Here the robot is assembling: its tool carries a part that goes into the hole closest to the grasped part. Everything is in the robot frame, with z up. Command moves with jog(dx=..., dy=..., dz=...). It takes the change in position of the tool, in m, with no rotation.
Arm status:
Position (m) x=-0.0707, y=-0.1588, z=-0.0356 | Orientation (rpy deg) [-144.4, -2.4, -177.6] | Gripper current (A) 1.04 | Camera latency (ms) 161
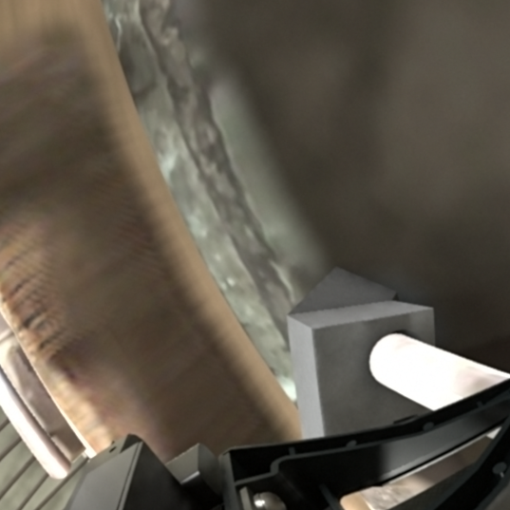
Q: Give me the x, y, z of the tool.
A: x=-0.0707, y=-0.1588, z=-0.0356
